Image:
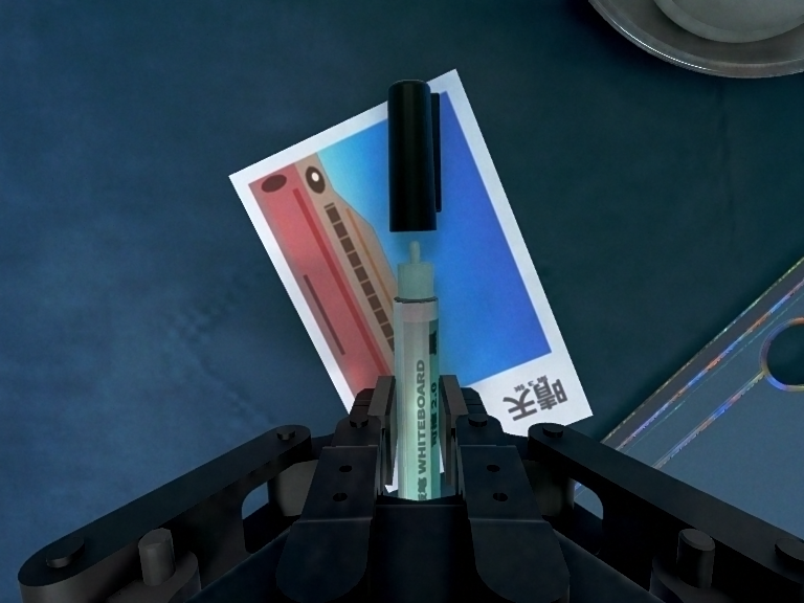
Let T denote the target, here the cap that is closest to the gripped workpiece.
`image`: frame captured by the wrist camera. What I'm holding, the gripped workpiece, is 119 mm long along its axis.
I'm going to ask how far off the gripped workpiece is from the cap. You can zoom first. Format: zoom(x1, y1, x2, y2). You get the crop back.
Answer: zoom(340, 200, 510, 370)
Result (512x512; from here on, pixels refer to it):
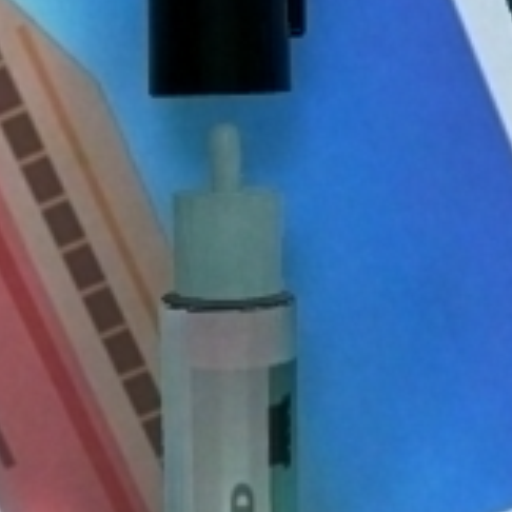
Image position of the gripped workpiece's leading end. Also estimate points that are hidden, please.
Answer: [225, 122]
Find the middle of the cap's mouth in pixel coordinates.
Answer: [220, 94]
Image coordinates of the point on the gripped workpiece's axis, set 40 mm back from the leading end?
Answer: [231, 464]
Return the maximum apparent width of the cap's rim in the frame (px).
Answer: 122 px
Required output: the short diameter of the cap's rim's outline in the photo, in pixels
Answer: 3 px
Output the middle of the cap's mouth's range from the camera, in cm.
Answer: 14.7 cm
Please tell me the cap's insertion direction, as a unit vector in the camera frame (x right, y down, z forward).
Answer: [-0.03, -0.98, -0.18]
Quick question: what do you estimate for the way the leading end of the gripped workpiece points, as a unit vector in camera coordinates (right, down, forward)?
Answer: [-0.02, -0.98, -0.18]
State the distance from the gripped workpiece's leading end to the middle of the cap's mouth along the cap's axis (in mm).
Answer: 3.1 mm
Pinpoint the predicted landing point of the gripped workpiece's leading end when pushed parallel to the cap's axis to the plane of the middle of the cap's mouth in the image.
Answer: [224, 94]
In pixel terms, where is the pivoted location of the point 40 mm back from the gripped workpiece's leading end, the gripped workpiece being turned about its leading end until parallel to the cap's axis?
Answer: [235, 464]
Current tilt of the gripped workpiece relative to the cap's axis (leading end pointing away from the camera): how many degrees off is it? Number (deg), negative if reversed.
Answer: 0.1
